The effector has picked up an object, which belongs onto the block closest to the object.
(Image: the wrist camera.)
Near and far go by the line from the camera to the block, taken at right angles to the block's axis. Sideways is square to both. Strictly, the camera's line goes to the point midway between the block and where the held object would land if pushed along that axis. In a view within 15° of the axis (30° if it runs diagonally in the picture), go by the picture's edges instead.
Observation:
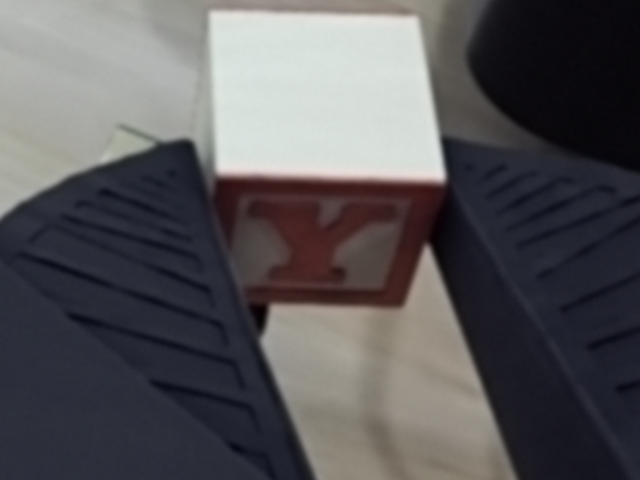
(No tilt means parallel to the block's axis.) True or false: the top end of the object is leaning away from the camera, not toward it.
False

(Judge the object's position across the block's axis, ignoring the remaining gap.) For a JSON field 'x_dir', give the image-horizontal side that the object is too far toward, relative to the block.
right

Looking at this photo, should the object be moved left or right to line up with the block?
It should be moved left.

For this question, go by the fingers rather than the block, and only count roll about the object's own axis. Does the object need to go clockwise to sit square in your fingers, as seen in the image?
No

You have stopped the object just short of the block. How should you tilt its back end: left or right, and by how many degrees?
Right, 11.6°

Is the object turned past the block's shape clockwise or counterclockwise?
counterclockwise

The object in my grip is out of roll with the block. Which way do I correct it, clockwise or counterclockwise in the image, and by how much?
Clockwise, by 12.9°.

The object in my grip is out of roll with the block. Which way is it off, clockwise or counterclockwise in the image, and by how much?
Counterclockwise, by 12.9°.
